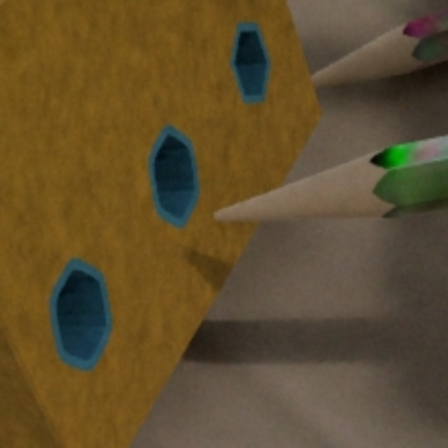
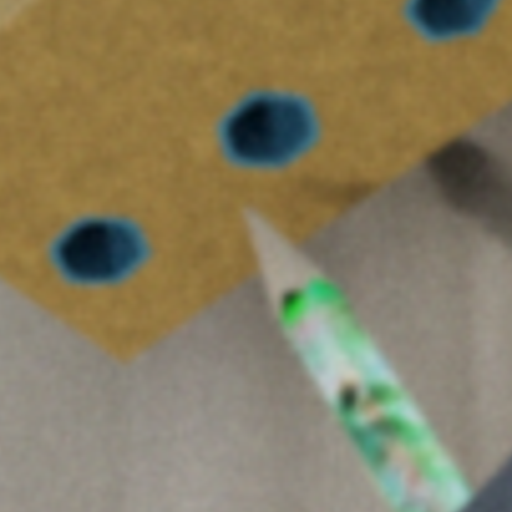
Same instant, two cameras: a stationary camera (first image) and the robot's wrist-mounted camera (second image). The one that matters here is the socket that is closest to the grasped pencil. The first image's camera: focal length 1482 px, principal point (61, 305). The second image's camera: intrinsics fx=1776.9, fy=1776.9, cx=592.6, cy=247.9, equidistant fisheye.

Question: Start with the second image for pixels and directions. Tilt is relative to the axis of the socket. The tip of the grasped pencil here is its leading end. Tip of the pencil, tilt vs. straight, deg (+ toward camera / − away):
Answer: -6°
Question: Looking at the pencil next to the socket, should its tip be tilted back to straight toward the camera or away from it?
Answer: Its tip should be tilted back toward the camera.
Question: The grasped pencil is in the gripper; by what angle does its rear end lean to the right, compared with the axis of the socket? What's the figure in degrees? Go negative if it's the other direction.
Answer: 12
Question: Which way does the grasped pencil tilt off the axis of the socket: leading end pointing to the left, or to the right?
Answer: left
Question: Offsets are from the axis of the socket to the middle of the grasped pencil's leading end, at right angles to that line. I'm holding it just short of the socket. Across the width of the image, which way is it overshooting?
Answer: To the left.
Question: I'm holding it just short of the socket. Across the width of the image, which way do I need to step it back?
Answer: To the right.
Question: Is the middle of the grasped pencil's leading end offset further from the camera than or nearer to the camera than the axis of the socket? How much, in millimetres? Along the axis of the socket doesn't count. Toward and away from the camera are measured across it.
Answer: 4.4 mm further
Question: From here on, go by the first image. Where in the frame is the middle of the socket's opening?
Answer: (174, 176)
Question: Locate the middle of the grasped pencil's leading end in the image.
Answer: (215, 216)
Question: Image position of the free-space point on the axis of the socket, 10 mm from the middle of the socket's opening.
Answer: (253, 171)
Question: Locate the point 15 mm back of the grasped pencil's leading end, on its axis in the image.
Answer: (350, 191)
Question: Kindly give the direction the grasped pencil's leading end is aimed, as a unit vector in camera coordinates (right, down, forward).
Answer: [-0.91, 0.16, 0.39]
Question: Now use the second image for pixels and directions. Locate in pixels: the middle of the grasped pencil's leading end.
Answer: (248, 210)
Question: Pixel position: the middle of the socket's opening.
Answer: (268, 130)
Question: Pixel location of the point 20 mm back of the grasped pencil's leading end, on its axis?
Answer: (315, 317)
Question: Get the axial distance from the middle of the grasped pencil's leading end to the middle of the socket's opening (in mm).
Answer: 7.0
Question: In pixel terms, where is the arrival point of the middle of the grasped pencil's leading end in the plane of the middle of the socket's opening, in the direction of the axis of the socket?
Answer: (238, 167)
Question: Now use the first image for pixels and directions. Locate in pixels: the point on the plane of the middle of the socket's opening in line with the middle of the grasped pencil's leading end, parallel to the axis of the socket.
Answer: (160, 219)
